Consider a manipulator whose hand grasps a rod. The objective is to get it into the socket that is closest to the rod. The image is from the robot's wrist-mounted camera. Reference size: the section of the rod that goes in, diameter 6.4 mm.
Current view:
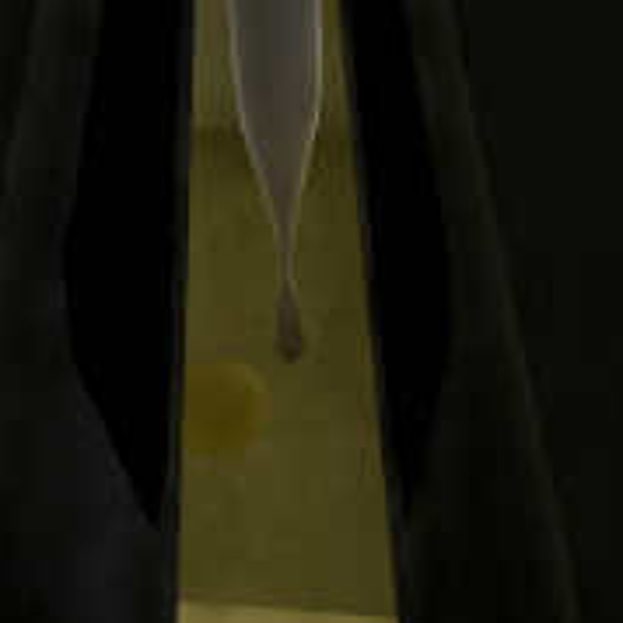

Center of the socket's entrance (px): [216, 405]
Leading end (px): [290, 361]
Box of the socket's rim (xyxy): [163, 356, 270, 457]
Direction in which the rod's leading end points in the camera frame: [0.04, 0.77, 0.64]
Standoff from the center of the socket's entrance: 2.1 mm
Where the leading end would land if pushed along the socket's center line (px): [290, 372]
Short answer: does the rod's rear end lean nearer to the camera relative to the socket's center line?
No
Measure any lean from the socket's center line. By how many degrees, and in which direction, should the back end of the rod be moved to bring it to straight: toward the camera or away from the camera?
6.8°, toward the camera
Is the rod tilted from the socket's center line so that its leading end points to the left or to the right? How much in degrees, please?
Right, 0.3°
